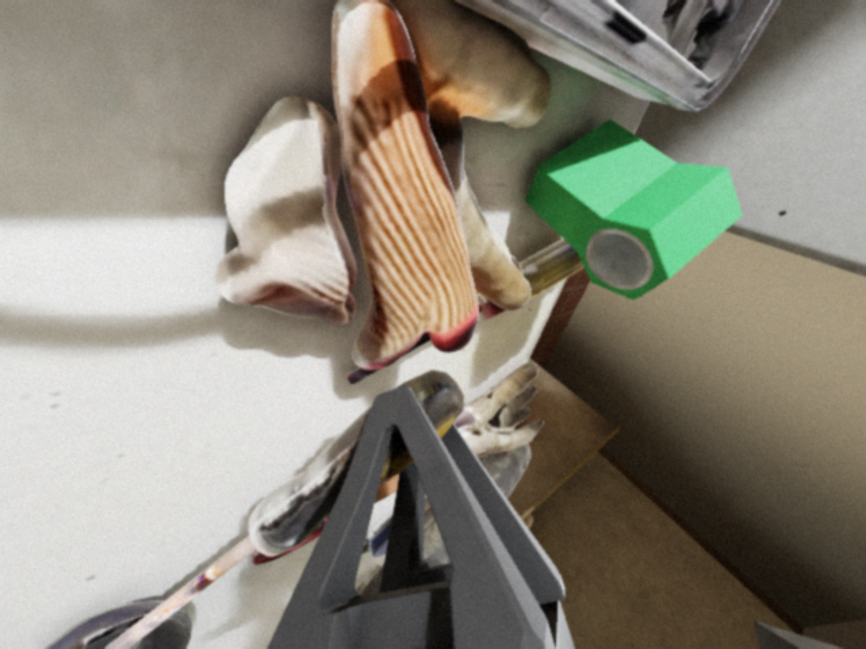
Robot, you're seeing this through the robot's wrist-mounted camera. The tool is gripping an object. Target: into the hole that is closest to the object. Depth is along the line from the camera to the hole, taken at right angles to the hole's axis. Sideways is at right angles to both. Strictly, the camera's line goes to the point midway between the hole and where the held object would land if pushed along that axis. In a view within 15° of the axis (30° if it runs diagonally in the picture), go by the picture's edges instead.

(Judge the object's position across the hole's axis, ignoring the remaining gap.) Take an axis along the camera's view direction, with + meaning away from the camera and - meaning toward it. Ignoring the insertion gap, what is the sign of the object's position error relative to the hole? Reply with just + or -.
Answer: -

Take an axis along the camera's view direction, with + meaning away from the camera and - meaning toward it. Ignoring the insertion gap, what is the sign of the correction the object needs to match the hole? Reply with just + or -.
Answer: +

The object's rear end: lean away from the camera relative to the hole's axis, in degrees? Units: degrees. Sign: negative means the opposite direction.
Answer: 11
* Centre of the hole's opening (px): [615, 260]
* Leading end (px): [456, 382]
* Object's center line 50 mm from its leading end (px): [363, 455]
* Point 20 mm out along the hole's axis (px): [587, 283]
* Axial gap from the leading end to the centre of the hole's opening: 100 mm
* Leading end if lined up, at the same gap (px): [459, 386]
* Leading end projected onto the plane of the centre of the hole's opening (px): [615, 256]
